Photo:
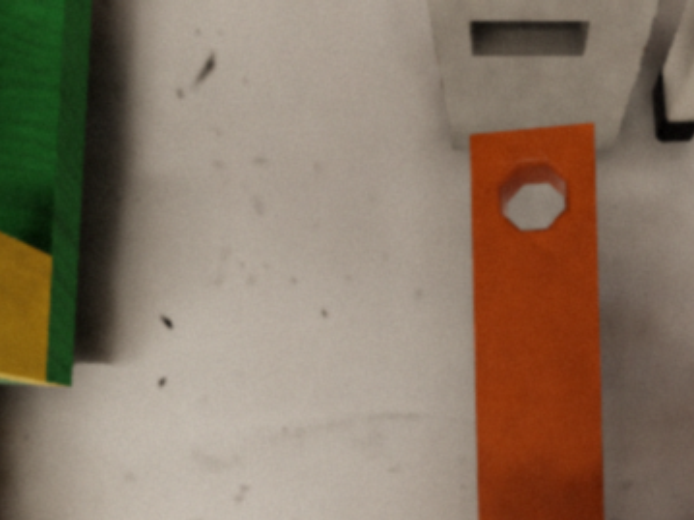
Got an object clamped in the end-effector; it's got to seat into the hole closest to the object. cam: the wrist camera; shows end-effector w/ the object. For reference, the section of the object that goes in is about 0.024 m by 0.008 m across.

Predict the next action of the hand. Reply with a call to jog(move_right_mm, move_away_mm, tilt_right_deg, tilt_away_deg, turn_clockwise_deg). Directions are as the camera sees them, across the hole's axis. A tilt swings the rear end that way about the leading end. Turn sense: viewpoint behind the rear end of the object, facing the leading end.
jog(-0.1, 9.5, 1, 0, 9)
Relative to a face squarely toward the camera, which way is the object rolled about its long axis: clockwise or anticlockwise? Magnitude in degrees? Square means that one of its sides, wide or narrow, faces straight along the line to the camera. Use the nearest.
Anticlockwise, 6°
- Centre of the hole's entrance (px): (529, 39)
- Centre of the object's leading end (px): (533, 140)
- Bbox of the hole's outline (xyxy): [468, 20, 590, 56]
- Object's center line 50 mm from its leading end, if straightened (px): (543, 392)
